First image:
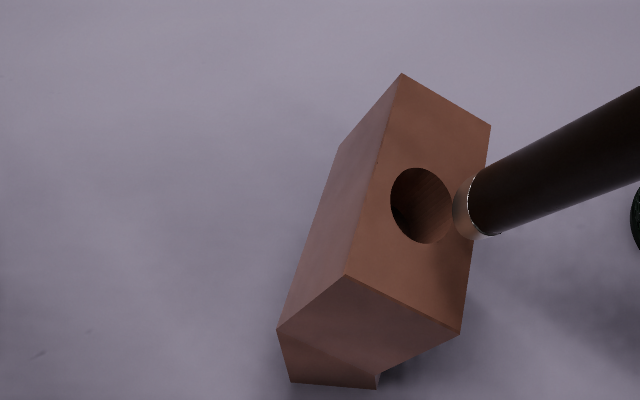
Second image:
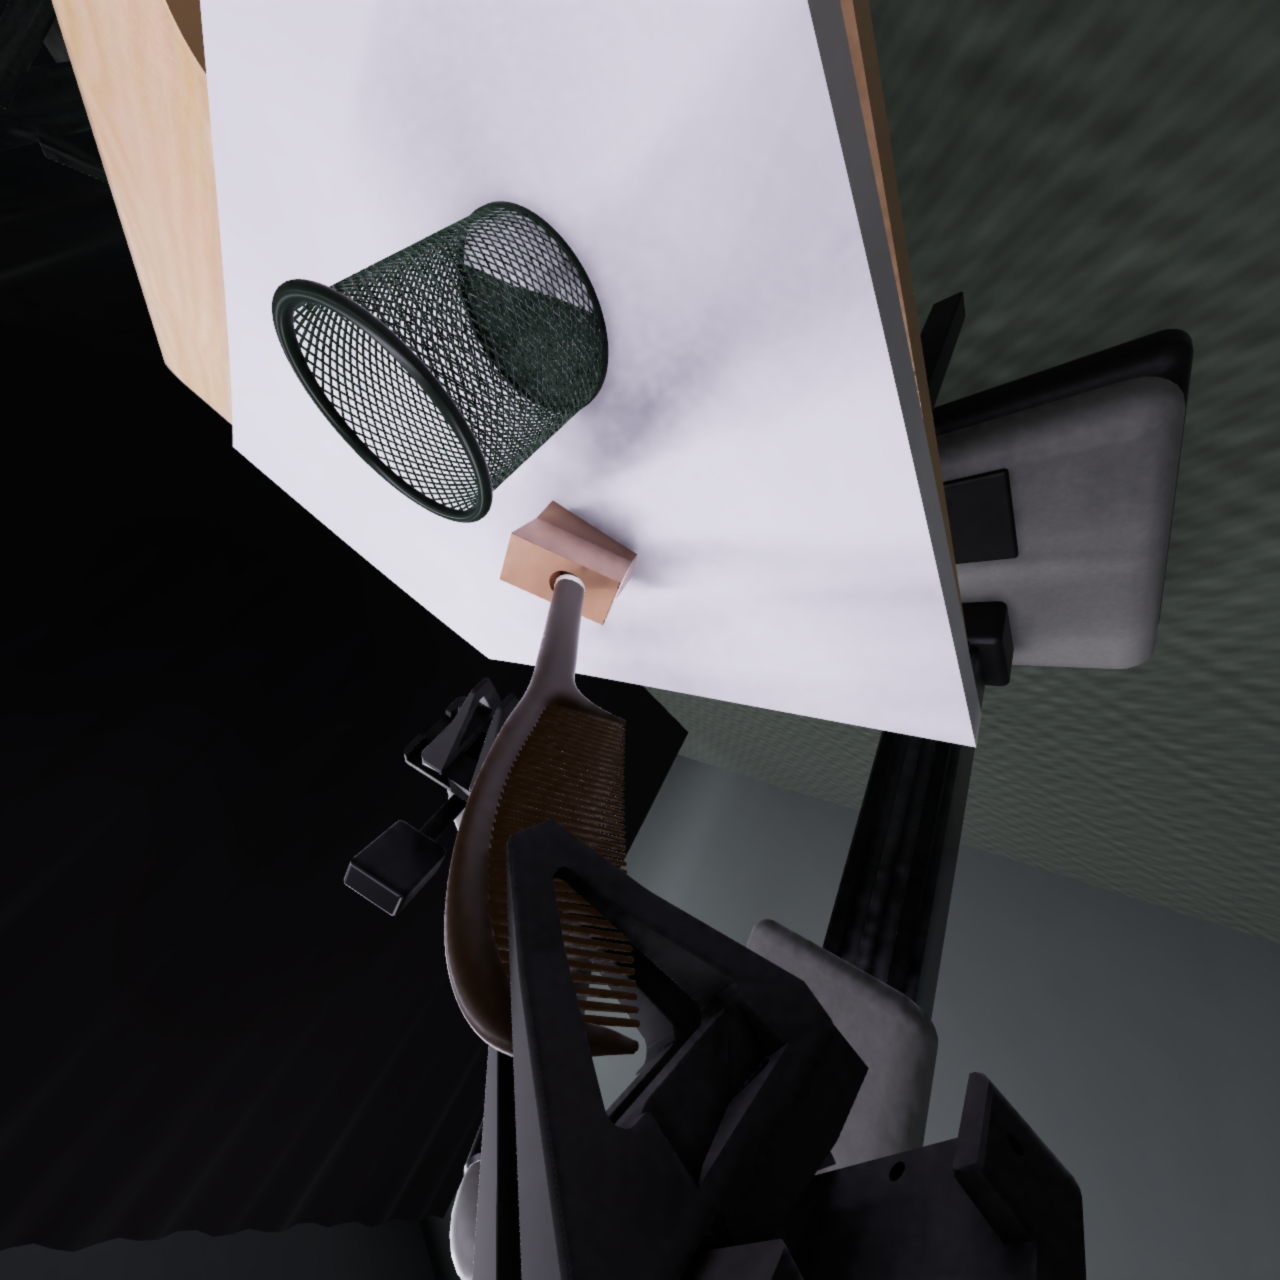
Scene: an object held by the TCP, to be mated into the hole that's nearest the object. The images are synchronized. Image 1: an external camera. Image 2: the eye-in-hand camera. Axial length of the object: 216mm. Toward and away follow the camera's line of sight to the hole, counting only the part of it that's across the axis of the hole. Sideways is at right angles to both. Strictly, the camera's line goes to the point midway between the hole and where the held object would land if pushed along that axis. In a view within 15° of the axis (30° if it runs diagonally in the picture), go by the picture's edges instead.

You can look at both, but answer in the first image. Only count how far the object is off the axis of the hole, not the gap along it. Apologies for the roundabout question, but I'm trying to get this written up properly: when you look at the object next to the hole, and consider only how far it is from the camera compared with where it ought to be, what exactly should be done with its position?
Move it closer to the camera

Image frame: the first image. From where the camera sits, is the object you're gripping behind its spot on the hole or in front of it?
Behind

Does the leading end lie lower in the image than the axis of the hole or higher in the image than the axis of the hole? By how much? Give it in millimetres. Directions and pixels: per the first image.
lower, 9.3 mm

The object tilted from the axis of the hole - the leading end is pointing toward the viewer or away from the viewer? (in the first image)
away

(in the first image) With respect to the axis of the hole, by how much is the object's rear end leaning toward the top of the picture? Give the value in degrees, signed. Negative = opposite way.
-7

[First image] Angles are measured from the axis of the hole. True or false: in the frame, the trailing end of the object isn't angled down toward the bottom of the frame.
False
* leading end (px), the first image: [471, 209]
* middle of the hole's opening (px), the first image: [422, 204]
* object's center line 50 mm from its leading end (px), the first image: [620, 142]
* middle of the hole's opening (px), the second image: [567, 586]
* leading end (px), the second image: [570, 583]
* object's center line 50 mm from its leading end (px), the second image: [563, 624]
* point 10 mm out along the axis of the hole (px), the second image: [562, 591]
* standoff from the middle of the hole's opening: 11.8 mm
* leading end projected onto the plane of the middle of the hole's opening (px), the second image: [576, 577]
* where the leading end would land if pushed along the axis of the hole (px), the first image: [445, 228]

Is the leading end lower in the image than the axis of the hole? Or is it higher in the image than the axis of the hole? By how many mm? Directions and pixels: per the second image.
higher, 6.6 mm

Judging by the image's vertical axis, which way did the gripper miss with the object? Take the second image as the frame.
Up
